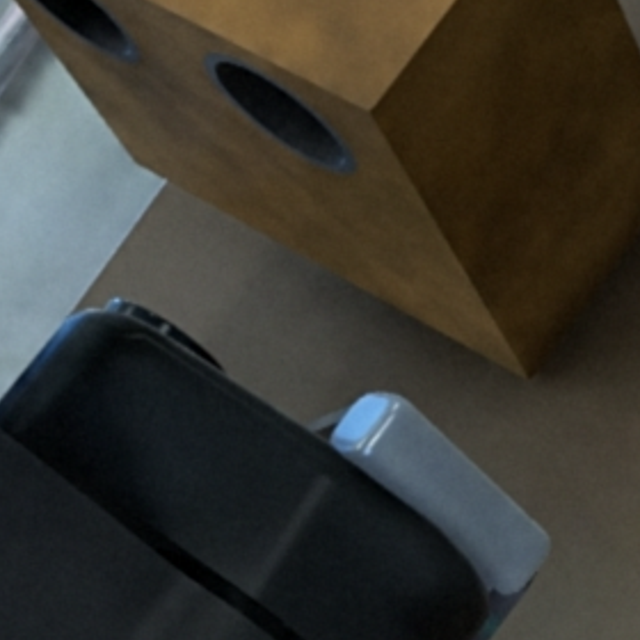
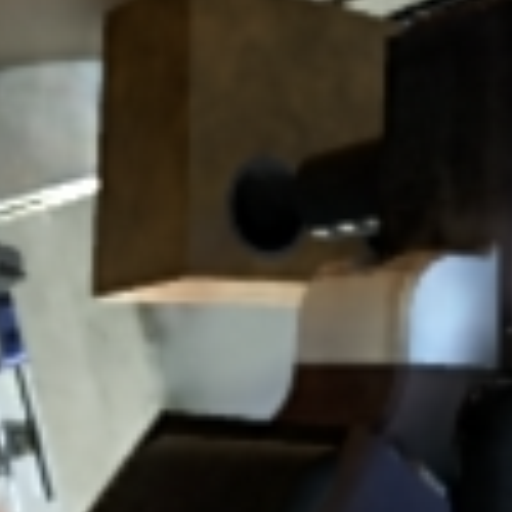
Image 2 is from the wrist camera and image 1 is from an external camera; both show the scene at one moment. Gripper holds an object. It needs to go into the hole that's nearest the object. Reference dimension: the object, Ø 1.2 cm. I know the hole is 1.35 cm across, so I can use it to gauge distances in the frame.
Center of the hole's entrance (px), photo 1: [279, 114]
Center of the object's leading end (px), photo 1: [172, 343]
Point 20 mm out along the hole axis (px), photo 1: [135, 301]
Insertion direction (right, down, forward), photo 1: [0.60, -0.78, 0.20]
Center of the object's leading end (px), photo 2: [327, 194]
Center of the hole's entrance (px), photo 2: [269, 207]
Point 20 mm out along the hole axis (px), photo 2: [357, 183]
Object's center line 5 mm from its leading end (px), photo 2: [350, 188]
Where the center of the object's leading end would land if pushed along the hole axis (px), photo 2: [229, 220]
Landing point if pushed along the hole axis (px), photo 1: [334, 131]

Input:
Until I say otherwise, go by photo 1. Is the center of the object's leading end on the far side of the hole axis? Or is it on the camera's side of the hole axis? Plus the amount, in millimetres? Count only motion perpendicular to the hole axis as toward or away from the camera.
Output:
6.2 mm to the camera's side

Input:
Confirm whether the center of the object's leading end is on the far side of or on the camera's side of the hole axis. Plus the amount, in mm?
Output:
6.2 mm to the camera's side

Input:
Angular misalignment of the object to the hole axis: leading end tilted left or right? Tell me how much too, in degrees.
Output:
1 deg left

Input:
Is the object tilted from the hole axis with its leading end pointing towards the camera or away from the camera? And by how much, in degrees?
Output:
4 deg away

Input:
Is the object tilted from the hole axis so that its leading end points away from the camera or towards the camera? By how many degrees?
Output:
4 deg away
